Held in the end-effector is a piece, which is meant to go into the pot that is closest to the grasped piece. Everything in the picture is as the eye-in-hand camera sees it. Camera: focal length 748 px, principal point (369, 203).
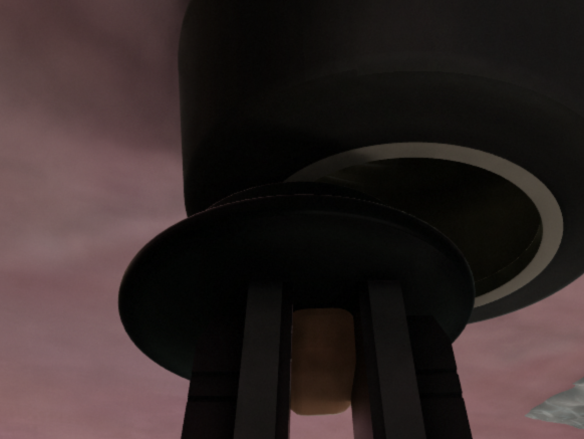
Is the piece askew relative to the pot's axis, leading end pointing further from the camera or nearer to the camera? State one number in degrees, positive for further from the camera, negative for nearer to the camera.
3
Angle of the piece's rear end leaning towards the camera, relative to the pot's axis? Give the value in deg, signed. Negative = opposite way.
3
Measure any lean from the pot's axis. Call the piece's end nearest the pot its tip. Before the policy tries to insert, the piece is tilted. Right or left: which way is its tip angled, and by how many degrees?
Left, 4 degrees
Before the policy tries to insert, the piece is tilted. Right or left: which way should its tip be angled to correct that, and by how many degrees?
Right, 4 degrees
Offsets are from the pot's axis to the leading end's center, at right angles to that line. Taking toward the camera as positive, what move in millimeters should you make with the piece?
-3 mm
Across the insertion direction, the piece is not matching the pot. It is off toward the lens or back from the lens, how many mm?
Toward the lens, 3 mm.
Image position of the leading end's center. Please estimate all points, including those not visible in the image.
(299, 256)
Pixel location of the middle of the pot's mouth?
(407, 245)
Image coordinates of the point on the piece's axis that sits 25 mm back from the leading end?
(302, 383)
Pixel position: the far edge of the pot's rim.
(399, 310)
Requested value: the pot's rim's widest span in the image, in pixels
271 px
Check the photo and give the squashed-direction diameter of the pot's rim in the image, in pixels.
151 px
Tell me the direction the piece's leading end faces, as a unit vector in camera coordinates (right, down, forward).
[-0.07, -0.77, 0.64]
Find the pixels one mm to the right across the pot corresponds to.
5.3
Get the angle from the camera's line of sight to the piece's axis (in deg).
54°
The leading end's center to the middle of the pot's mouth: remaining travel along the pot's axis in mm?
5 mm
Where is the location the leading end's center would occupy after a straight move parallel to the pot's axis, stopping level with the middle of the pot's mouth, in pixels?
(301, 235)
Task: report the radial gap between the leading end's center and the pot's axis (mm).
20 mm
